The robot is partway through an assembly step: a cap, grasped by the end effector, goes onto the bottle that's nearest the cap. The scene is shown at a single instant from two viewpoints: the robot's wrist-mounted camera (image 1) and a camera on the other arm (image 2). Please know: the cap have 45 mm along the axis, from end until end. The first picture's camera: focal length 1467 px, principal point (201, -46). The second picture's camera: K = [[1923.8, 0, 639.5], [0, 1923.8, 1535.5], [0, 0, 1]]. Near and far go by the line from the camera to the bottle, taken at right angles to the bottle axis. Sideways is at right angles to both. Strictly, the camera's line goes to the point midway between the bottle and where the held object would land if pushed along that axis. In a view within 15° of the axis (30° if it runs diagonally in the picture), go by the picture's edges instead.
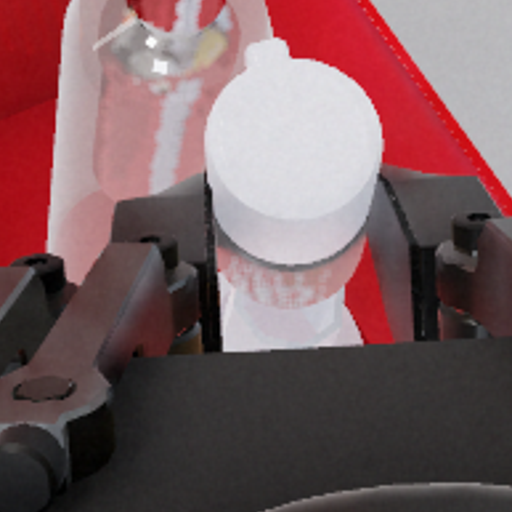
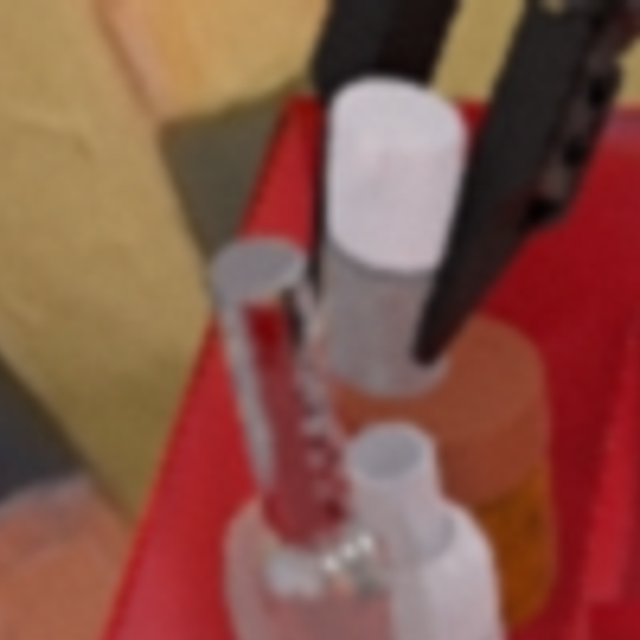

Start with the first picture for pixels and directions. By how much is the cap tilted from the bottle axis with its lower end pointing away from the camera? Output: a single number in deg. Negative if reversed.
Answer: +13
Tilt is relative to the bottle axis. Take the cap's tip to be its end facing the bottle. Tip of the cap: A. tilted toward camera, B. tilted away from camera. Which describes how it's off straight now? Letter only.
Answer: B
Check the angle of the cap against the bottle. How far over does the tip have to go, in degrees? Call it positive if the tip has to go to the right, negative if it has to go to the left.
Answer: -4°
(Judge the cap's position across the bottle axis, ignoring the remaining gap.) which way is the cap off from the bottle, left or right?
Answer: left
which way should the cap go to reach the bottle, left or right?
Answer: right
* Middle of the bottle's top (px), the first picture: (289, 296)
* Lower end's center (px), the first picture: (286, 232)
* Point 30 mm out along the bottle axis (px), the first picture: (320, 212)
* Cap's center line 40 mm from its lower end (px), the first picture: (292, 148)
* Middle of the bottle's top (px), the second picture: (386, 454)
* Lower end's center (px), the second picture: (382, 363)
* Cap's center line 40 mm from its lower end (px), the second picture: (397, 140)
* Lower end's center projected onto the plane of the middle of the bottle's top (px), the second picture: (398, 462)
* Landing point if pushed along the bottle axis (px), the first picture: (266, 290)
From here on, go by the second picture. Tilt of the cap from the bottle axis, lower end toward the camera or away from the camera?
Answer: Toward
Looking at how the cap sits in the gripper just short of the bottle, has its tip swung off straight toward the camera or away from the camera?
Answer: Its tip has swung 2° toward the camera.
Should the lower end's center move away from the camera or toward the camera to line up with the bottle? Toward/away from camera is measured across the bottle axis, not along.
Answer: Away
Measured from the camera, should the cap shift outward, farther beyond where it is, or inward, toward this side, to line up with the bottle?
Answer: Outward
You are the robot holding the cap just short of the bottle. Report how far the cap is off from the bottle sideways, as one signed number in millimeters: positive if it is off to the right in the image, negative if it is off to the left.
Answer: +2.3 mm
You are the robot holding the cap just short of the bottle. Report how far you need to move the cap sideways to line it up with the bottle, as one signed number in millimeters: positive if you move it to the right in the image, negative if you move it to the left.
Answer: -2.3 mm
